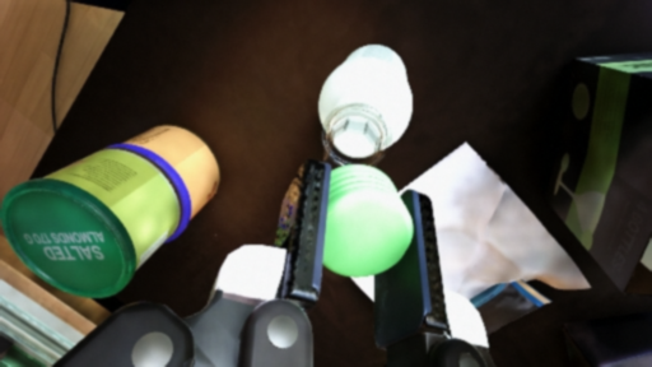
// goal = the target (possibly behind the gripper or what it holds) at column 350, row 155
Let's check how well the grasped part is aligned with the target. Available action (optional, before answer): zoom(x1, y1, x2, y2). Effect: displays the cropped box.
zoom(240, 90, 450, 300)
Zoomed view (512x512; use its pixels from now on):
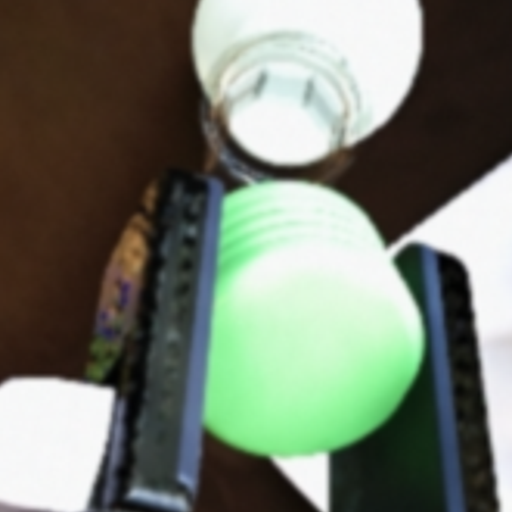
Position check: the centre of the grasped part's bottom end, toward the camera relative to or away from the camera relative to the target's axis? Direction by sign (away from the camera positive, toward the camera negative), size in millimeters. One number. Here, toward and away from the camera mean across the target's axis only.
3
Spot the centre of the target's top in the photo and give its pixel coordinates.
(270, 159)
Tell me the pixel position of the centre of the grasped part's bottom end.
(275, 276)
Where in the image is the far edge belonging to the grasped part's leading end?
(252, 365)
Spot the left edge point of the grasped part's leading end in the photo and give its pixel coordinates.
(167, 262)
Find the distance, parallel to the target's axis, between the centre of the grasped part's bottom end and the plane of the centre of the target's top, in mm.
27 mm
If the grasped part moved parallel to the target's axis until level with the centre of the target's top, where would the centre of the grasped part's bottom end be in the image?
(293, 186)
